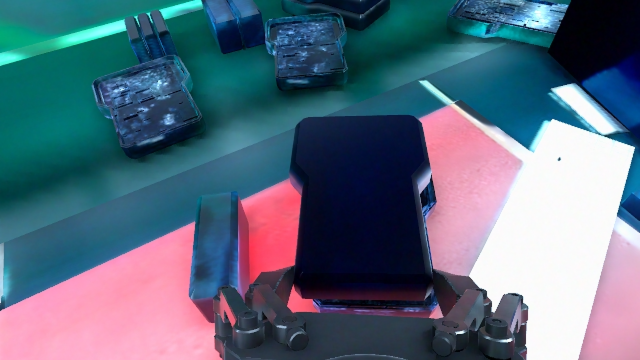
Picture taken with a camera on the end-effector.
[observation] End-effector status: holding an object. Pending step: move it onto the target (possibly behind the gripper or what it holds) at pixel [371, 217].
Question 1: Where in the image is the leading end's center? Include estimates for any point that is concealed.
(359, 202)

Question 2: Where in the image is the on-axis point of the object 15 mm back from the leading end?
(359, 189)

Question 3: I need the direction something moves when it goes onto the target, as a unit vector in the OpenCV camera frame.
[0.06, 0.65, 0.76]

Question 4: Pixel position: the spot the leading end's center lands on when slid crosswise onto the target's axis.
(373, 194)

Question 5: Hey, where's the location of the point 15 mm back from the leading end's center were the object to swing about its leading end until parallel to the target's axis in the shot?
(359, 189)

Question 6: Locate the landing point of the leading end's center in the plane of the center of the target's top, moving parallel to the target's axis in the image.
(358, 224)

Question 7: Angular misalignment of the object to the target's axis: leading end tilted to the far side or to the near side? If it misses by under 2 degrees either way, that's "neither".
neither

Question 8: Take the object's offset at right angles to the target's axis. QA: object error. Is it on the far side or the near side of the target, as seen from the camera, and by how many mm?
Near side, 8.1 mm

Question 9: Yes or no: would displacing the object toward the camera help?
No

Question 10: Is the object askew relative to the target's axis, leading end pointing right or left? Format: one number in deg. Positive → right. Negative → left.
1
